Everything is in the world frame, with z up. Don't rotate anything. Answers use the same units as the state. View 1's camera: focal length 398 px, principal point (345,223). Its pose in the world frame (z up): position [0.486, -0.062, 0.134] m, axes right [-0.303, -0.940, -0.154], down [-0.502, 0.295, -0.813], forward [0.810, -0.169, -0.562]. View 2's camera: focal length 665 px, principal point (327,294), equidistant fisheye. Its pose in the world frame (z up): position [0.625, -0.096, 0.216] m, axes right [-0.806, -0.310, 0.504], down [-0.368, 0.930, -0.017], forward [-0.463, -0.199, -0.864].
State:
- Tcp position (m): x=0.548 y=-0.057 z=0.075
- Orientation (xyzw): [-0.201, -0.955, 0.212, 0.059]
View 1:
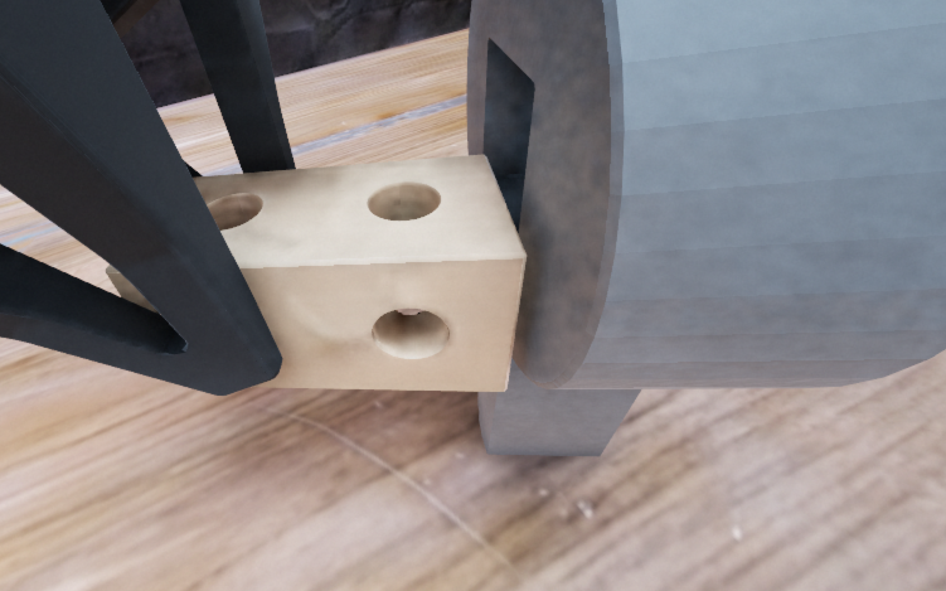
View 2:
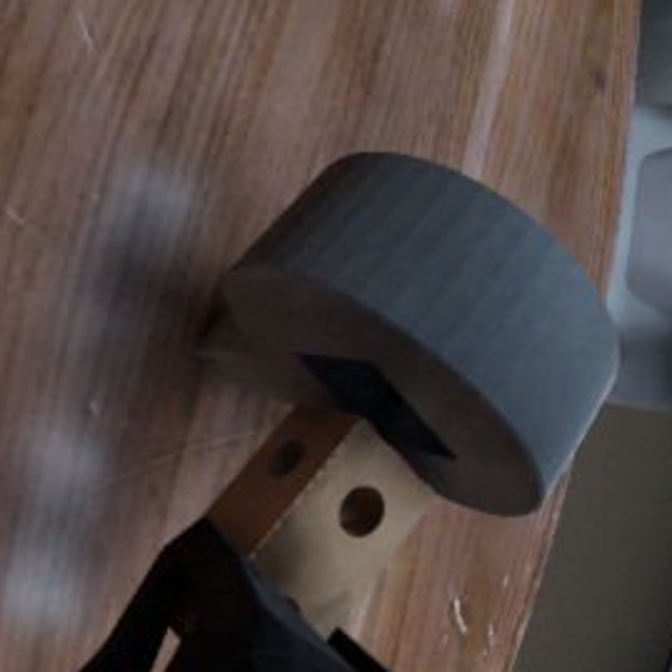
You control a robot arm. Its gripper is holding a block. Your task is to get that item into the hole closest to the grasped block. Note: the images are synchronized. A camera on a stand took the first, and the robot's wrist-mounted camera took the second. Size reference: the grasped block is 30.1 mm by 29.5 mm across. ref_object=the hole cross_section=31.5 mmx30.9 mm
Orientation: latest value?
[-0.201, -0.955, 0.212, 0.059]

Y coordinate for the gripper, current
-0.057 m
